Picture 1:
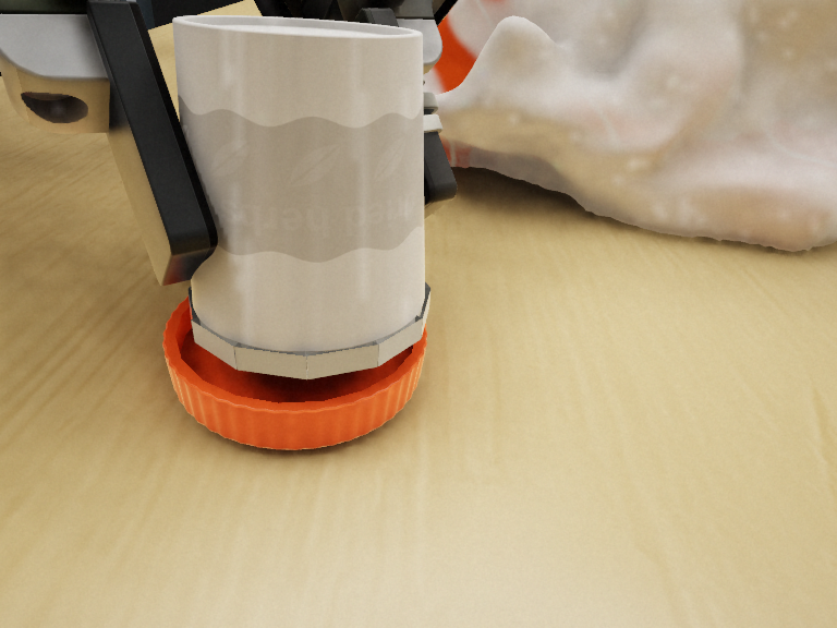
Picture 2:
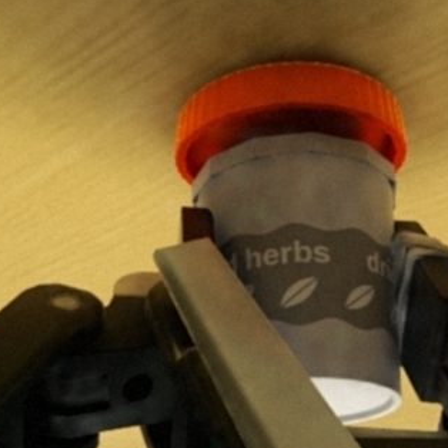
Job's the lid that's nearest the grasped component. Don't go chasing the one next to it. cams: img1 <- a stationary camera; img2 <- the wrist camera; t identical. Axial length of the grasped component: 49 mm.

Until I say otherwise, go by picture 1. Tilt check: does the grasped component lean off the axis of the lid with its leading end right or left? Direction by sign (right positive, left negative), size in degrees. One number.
1

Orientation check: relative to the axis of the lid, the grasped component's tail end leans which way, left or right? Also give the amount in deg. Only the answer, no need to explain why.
Left, 1°

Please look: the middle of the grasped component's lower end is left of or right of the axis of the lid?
Right

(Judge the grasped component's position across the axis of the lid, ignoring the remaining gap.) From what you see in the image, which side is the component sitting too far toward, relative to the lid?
The right

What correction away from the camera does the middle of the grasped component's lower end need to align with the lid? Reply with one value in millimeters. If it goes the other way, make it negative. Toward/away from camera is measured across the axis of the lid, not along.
2

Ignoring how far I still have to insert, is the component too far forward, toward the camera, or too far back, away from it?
It's too far forward.

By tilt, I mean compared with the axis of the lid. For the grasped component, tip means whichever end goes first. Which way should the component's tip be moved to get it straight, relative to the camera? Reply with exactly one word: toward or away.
away
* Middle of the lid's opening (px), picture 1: (301, 323)
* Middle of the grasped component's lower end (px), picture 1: (313, 308)
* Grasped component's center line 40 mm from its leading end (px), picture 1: (305, 90)
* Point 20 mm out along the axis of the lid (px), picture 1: (299, 233)
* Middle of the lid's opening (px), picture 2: (288, 162)
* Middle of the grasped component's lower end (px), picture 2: (292, 188)
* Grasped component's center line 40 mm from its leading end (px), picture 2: (303, 359)
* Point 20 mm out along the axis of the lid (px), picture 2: (292, 244)
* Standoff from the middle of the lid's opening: 5 mm
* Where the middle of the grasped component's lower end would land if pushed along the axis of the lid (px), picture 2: (291, 168)
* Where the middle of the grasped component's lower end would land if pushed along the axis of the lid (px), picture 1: (313, 329)

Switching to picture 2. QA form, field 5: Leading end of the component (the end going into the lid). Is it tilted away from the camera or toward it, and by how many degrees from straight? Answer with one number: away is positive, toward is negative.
4°

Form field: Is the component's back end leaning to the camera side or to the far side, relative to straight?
The back end leans 4° to the camera side.
